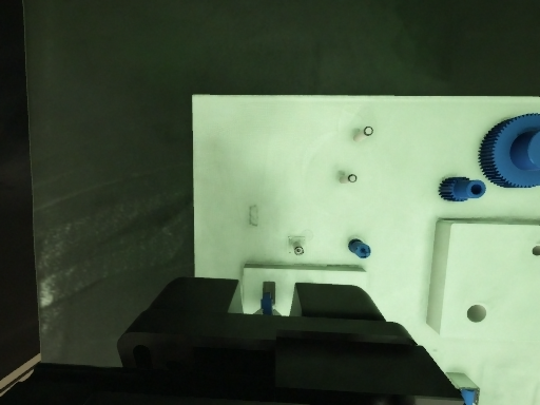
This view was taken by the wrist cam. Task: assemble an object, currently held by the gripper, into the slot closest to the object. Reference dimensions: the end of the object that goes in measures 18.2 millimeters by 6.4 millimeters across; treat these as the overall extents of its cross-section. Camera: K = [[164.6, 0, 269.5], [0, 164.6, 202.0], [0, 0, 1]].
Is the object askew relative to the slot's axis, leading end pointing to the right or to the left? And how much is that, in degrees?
0°
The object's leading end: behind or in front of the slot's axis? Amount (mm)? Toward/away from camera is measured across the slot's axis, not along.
Behind, 6 mm
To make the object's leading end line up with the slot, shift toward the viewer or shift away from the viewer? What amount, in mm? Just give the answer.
Toward, 6 mm
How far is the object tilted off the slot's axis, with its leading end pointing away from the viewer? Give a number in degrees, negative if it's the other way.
-1
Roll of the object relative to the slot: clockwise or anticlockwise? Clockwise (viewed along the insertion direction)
Anticlockwise
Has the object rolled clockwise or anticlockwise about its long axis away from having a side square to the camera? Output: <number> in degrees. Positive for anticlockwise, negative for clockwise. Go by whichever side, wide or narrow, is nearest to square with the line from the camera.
9
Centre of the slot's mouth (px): (268, 293)
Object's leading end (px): (268, 301)
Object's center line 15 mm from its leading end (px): (267, 314)
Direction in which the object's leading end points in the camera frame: [0.02, -0.09, 1.00]
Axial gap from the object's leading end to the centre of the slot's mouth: 4 mm
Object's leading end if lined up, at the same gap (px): (268, 296)
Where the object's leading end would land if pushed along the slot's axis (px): (268, 298)
